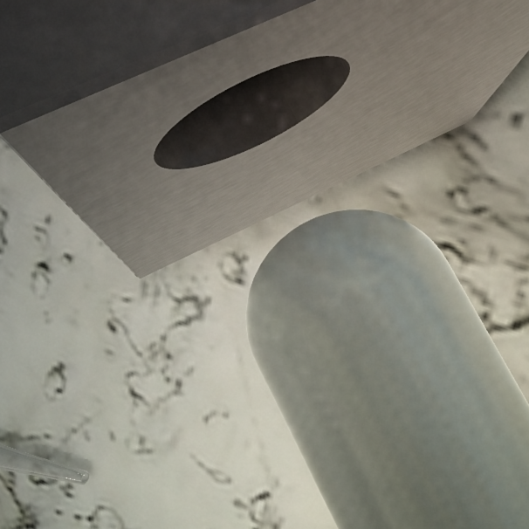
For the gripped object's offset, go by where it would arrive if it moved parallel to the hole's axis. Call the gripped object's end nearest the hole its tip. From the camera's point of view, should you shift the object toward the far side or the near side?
The far side
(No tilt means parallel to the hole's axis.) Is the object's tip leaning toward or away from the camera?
It's leaning away from the camera.
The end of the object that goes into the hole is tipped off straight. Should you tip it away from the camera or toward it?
toward
